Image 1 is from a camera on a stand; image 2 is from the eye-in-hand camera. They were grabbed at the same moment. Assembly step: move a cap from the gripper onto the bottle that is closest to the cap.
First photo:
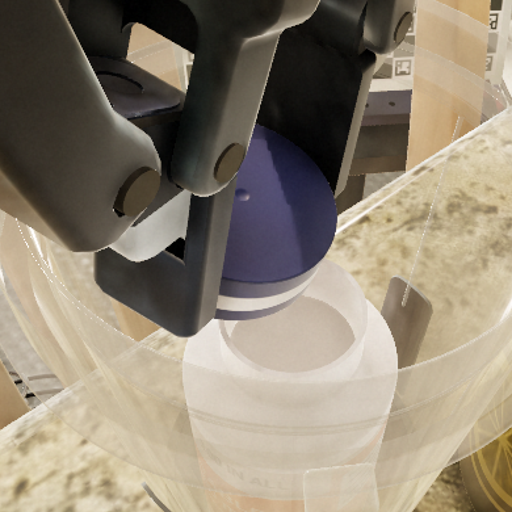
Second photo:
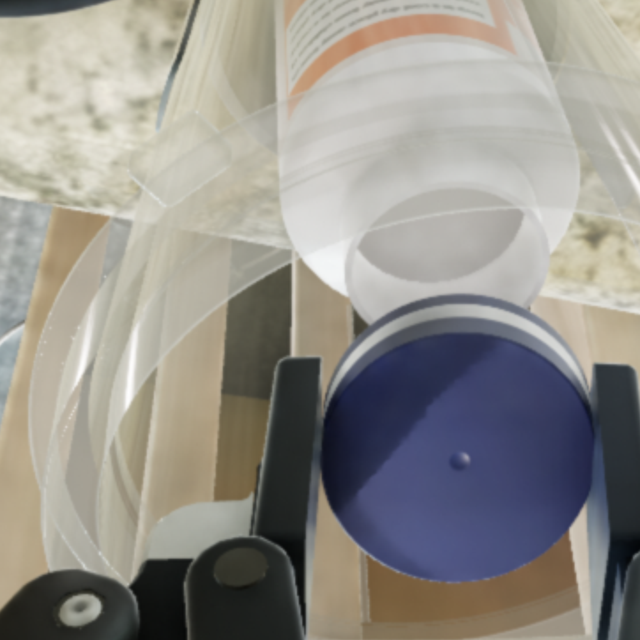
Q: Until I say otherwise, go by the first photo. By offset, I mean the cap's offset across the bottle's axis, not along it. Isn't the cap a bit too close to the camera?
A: No
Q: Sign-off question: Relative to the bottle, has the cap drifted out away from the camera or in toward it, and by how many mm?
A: Out away from the camera, 10 mm
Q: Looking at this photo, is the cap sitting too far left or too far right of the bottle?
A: It's sitting too far left.
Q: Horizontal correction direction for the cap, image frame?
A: right
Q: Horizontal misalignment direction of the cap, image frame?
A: left
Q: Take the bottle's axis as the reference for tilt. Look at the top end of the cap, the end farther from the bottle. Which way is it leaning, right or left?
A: Right
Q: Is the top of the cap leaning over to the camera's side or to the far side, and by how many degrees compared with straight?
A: To the camera's side, 5 degrees.
